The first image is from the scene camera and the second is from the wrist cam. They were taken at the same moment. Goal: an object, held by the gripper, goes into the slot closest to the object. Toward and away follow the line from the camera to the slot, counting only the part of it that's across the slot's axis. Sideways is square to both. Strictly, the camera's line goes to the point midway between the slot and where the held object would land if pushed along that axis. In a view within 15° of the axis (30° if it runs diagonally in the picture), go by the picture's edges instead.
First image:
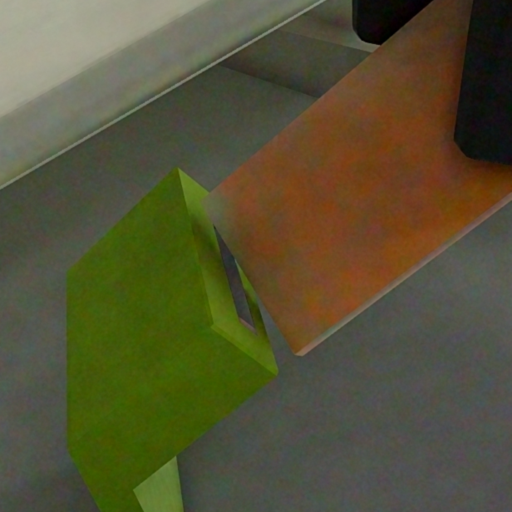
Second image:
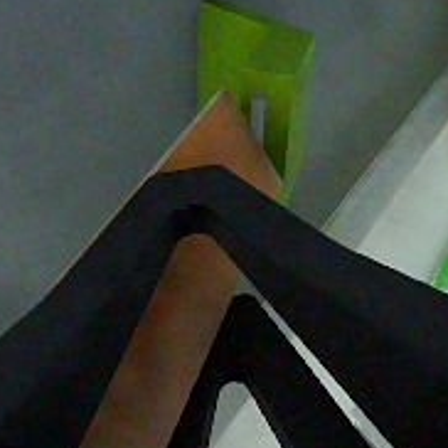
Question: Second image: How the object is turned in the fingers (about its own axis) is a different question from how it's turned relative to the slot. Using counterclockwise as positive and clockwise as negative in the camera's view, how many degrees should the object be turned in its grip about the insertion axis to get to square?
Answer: -26.9°

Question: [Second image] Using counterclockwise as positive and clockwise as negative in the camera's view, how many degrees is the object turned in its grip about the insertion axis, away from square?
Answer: +26.9°

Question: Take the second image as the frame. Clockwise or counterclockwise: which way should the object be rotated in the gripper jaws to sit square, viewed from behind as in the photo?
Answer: Clockwise

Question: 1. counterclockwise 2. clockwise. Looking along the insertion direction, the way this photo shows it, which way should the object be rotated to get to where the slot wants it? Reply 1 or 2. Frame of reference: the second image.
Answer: 2

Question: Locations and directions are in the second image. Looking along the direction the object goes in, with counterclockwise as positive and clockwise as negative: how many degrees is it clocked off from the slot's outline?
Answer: 33.7°

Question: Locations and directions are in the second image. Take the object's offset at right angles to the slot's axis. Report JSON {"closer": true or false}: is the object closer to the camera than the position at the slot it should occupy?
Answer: {"closer": true}

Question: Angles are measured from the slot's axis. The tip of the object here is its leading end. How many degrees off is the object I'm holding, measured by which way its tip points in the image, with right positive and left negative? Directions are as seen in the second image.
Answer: 2.0°

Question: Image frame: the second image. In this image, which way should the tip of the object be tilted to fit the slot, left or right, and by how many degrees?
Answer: Left, 2.0 degrees

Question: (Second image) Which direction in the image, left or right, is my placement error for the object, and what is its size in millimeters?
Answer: Left, 3 mm

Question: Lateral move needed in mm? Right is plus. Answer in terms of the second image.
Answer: 3 mm

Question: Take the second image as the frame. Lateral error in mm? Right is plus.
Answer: -3 mm
